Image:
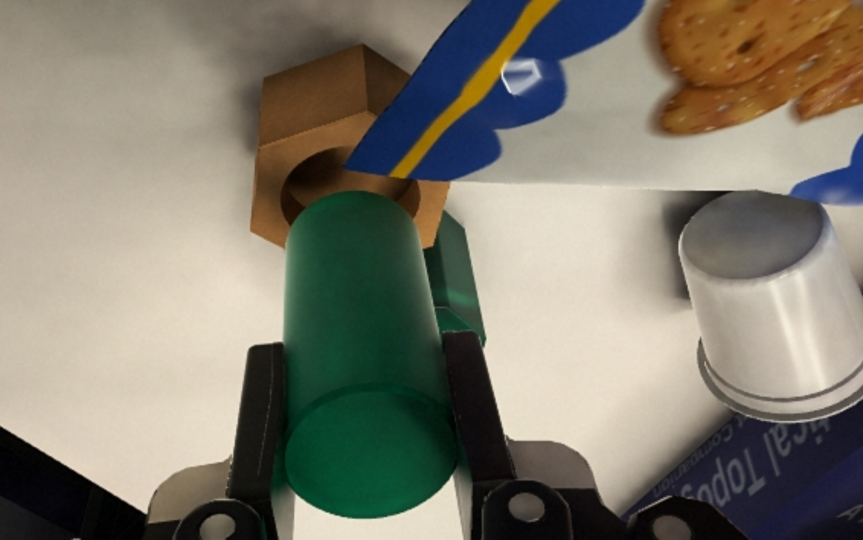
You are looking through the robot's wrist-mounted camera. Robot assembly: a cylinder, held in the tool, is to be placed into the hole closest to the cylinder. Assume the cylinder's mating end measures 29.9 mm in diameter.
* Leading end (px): [353, 247]
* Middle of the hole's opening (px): [350, 200]
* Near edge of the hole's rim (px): [348, 145]
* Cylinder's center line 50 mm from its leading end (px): [363, 404]
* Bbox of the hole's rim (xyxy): [280, 145, 420, 250]
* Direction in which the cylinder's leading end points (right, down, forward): [-0.07, -0.46, 0.88]
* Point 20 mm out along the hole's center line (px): [353, 264]
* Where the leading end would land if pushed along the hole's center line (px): [351, 212]

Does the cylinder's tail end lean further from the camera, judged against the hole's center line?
No

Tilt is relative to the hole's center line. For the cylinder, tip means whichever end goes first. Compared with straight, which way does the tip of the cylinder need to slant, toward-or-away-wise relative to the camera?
Toward the camera

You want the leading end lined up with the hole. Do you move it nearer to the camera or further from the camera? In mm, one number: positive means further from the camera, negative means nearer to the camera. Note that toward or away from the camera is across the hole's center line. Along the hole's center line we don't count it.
-3.7

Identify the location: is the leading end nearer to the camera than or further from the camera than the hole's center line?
Further
